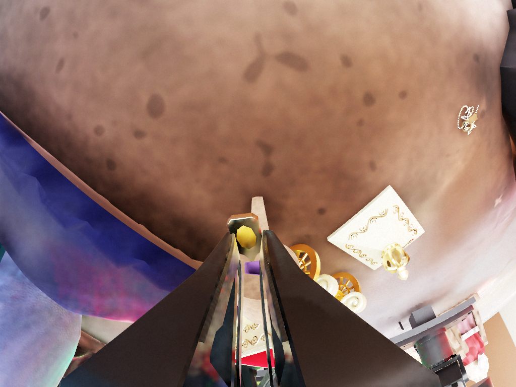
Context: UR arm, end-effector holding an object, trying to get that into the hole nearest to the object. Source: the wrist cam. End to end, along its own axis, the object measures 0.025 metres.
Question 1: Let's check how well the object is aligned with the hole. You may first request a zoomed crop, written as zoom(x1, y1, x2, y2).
zoom(210, 180, 370, 340)
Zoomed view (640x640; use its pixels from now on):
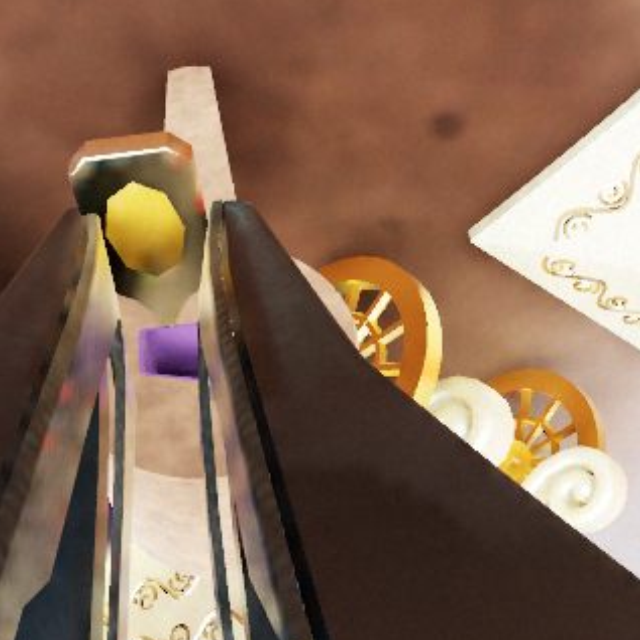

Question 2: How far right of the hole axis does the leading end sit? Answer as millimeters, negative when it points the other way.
-3.4

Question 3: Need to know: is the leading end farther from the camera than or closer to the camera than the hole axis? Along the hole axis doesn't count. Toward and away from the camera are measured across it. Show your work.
Leading end at (172, 320), hole at (207, 350)
Gap along the axis ≈ 23.4 mm
Pushed straight in, it lands at (199, 428)
Its miss has a component of 74.7 px closer to the camera
Scale that way ≈ 6.05 px/mm
Offset = 74.7 / 6.05 = 12.3 mm
So: closer
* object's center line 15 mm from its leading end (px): (146, 221)
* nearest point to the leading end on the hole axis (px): (183, 236)
